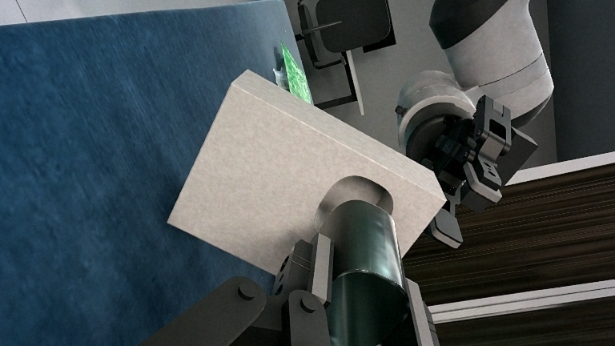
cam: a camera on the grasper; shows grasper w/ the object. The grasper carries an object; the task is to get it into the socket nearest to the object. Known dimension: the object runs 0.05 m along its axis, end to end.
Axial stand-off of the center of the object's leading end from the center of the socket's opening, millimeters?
11.4 mm
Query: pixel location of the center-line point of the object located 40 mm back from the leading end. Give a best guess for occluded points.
[355, 295]
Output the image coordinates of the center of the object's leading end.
[354, 235]
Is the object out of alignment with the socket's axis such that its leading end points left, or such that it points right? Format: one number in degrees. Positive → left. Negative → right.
-0.5
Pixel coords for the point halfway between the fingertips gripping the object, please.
[354, 284]
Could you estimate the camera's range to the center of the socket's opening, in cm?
20.5 cm
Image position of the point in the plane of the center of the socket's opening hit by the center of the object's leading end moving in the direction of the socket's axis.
[354, 222]
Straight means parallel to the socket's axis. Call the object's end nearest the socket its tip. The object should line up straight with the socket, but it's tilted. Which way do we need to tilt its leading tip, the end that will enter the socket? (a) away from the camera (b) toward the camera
a
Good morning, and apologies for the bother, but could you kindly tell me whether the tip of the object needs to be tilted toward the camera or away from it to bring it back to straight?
Away
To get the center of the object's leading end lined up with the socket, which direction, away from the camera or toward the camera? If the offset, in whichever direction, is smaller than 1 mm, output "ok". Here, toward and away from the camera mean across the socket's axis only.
Toward
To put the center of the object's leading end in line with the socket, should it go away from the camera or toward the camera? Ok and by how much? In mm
Toward, 4.7 mm
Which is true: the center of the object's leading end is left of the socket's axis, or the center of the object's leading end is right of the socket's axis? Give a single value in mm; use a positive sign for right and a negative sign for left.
+0.3
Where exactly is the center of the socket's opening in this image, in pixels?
[353, 214]
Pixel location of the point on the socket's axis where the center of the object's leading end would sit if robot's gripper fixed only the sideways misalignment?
[353, 226]
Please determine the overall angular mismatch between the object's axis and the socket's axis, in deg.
1.6 deg
